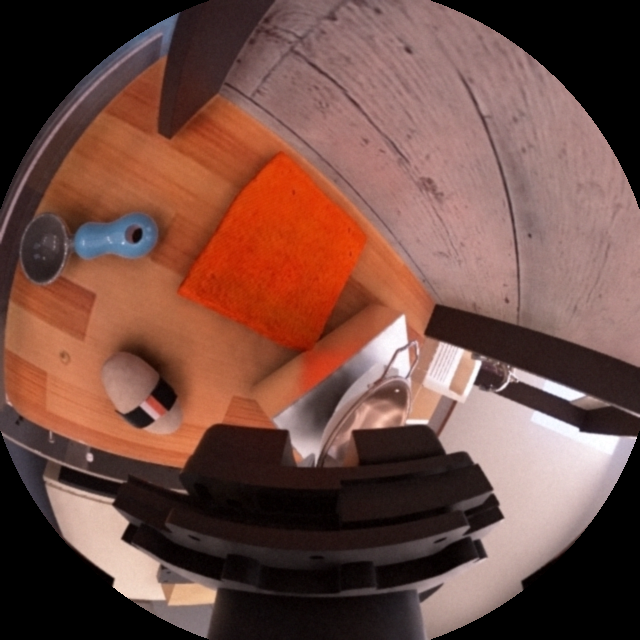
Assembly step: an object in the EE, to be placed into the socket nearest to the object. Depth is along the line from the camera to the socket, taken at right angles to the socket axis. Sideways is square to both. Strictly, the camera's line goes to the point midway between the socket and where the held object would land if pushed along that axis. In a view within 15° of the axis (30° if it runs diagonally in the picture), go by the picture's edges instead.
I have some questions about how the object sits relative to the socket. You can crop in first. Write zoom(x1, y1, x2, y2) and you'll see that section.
zoom(170, 280, 450, 560)
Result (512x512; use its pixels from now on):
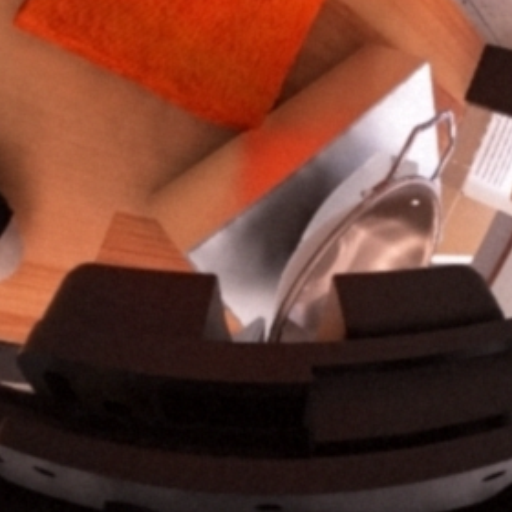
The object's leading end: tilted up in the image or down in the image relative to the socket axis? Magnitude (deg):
down, 4°
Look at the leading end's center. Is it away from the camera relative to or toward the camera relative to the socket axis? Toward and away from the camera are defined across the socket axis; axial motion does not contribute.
toward
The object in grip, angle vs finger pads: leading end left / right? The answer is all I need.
left
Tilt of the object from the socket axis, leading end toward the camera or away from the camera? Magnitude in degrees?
toward, 1°
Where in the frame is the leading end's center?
(317, 260)
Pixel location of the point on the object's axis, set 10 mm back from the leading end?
(334, 272)
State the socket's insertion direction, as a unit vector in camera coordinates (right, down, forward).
[-0.58, -0.24, 0.78]
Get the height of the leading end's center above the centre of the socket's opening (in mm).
3.8 mm
